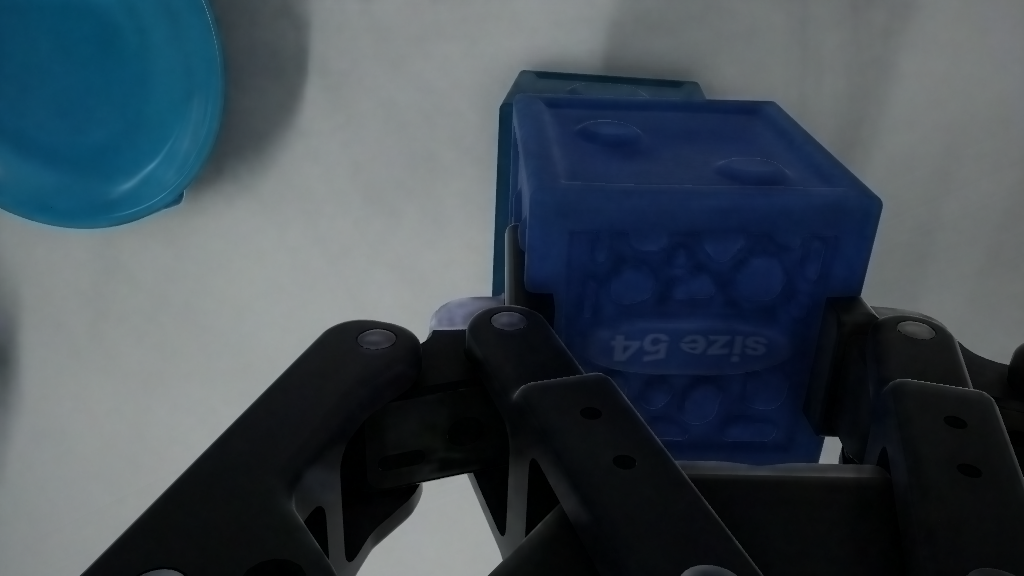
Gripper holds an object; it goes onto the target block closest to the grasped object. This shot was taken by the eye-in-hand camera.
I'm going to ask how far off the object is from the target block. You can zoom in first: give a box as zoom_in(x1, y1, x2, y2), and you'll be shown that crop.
zoom_in(350, 0, 920, 570)
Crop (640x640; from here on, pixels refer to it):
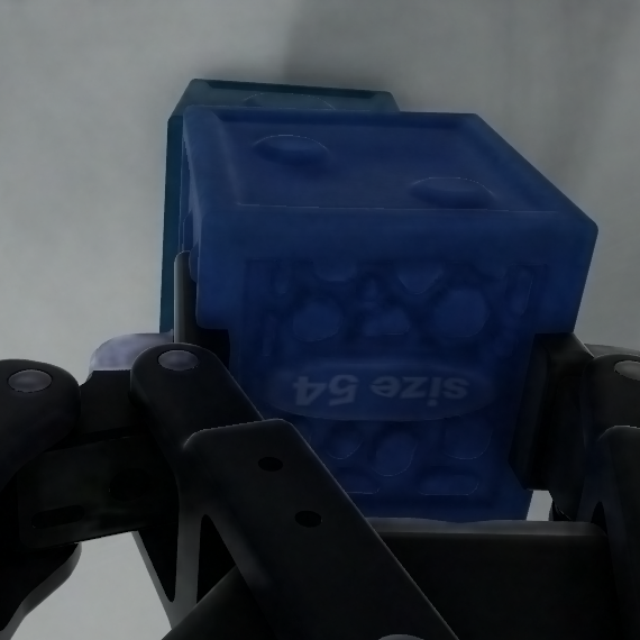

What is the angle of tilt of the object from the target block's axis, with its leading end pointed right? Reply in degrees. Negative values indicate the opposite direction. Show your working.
Leading end at [317, 244]
50 mm back along its center line: [369, 381]
If it were straight, that would be at [329, 349]
The difference has a component of 39.2 px right
At about 6.9 px/mm, that's 39.2 / 6.9 = 5.7 mm
Its back end leans asin(5.7 / 50) = 7° that way, so its leading end points left
=> -7

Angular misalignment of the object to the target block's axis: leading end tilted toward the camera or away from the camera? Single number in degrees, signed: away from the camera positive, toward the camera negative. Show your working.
Leading end at [317, 244]
50 mm back along its center line: [369, 381]
If it were straight, that would be at [329, 349]
The difference has a component of 35.2 px away from the camera
At about 6.19 px/mm, that's 35.2 / 6.19 = 5.7 mm
Its back end leans asin(5.7 / 50) = 7° that way, so its leading end points toward the camera
=> -7

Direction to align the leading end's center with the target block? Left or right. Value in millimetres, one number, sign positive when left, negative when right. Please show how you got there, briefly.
Leading end at [317, 244], target block at [279, 243]
Gap along the axis ≈ 35.6 mm
Pushed straight on, it lands at [312, 195]
Its miss has a component of 34.7 px right
Scale that way ≈ 4.44 px/mm
Offset = 34.7 / 4.44 = 7.8 mm
=> +7.8

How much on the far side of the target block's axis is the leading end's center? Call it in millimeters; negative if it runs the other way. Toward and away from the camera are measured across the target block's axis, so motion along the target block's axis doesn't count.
-10.9

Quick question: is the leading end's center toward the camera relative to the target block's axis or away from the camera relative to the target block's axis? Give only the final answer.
Toward
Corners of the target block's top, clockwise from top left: [167, 116], [415, 131], [384, 361], [158, 344]
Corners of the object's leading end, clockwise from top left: [183, 102], [480, 110], [433, 366], [173, 362]
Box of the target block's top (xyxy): [158, 116, 415, 361]
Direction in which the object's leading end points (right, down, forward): [-0.03, -0.47, 0.88]
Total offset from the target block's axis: 13.4 mm
